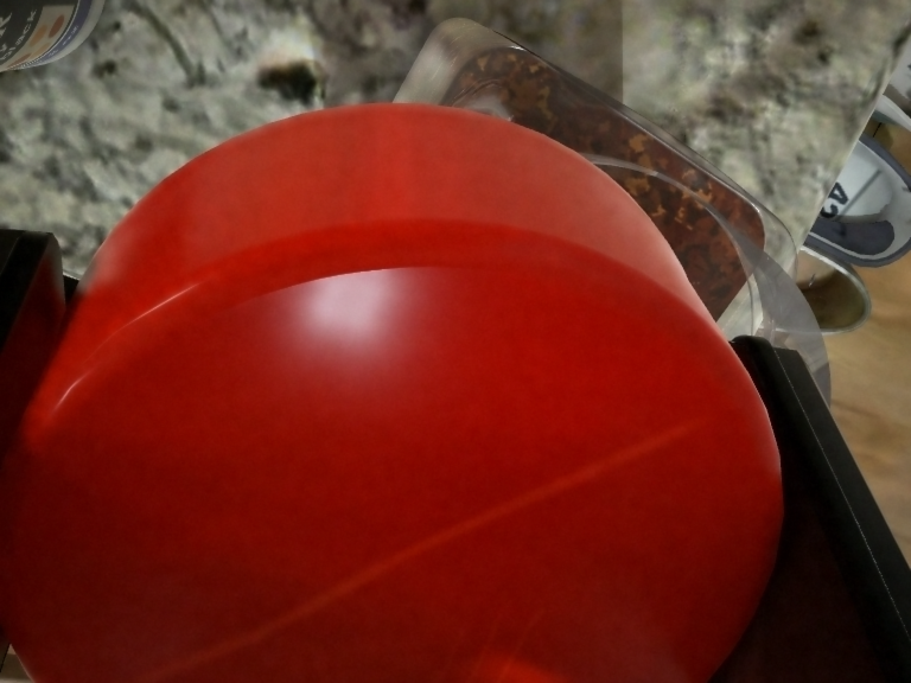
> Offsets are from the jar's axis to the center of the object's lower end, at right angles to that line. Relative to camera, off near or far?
Near

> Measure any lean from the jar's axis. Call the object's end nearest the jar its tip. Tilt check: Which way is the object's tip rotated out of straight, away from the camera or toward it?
The tip is rotated 10° toward the camera.

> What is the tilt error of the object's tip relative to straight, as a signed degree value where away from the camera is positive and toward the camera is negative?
-10°

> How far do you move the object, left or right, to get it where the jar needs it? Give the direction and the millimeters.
20.3 mm right
